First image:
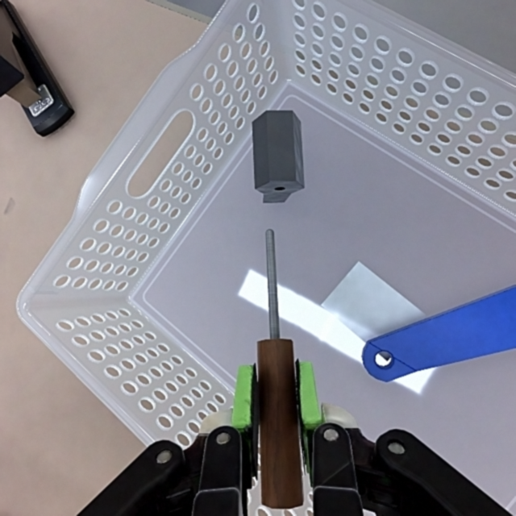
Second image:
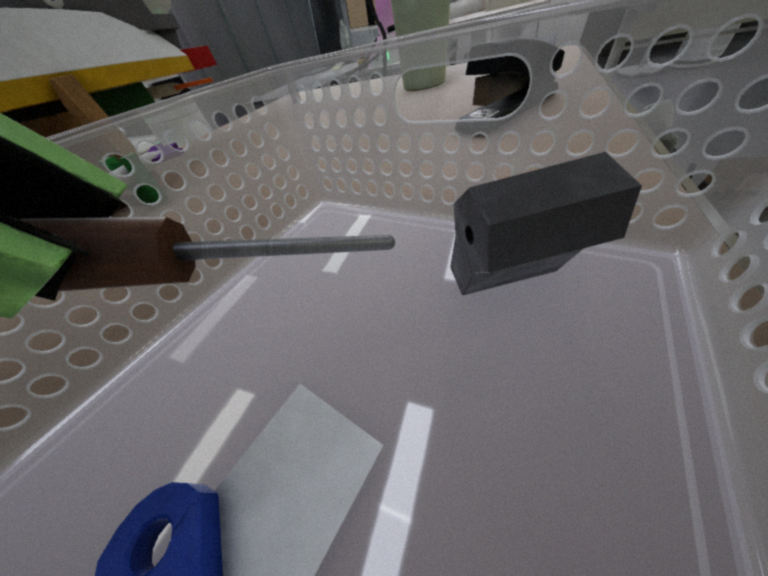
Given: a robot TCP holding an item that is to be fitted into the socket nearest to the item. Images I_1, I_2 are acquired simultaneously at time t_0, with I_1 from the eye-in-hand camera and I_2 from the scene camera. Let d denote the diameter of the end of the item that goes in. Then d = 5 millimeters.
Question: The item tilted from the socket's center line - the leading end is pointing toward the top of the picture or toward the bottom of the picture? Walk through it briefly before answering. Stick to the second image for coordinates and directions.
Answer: Leading end at (394, 242)
50 mm back along its center line: (227, 249)
If it were straight, that would be at (251, 279)
The difference has a component of 32.1 px toward the top of the picture
At about 3.3 px/mm, that's 32.1 / 3.3 = 9.7 mm
Its rear end leans asin(9.7 / 50) = 11° that way, so its leading end points toward the bottom of the picture
So: down
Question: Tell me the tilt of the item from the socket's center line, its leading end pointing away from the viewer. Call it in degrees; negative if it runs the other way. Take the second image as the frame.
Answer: 13
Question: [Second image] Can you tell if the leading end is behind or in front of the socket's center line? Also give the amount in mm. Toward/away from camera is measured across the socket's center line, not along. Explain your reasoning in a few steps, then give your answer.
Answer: The second image: leading end at (394, 242), socket at (469, 235)
The first image: leading end at (269, 229), socket at (279, 188)
Let g be the gap along the axis, d the offset away from the second image's camera, and s the offset downward in the second image
s ≈ -3.8 mm
In the second image it looks 23.2 mm out along the axis: 0.93 g + 0.36 d + 0.01 s = 23.2
In the first image it looks -6.9 mm across the axis (right is positive): -0.7 d + 0.71 s = -6.9
Solving: g = 22.7 mm, d = 6.0 mm
So: 6.0 mm behind
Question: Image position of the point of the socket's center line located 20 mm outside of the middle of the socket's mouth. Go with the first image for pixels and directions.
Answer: (281, 223)
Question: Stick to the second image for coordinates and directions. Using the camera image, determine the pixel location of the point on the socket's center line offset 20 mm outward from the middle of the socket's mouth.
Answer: (407, 251)
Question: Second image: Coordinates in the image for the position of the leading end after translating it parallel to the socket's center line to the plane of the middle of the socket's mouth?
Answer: (460, 225)
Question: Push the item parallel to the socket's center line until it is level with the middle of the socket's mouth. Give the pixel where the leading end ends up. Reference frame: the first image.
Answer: (267, 190)
